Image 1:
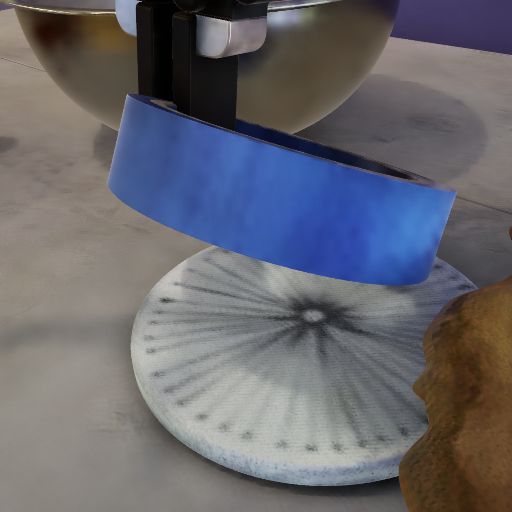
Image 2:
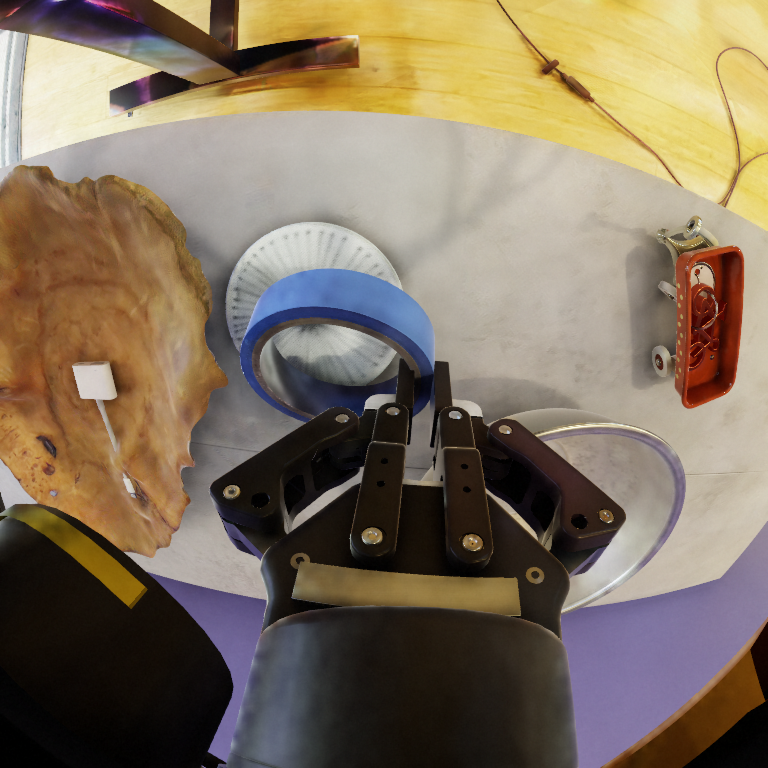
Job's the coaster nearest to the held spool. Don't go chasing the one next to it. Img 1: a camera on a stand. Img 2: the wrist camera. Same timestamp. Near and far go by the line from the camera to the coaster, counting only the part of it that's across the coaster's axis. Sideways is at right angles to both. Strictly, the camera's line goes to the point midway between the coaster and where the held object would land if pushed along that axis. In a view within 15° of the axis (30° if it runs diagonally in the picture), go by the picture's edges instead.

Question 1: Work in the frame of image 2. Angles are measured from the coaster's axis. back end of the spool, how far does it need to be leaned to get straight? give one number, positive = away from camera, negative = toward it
-24.5°

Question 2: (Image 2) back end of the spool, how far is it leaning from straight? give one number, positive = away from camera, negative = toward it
+24.5°

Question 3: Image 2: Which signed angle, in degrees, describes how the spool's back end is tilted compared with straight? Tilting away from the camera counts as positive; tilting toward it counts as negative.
+24.5°

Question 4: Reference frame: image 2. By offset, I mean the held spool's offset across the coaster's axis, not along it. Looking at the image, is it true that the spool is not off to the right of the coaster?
No
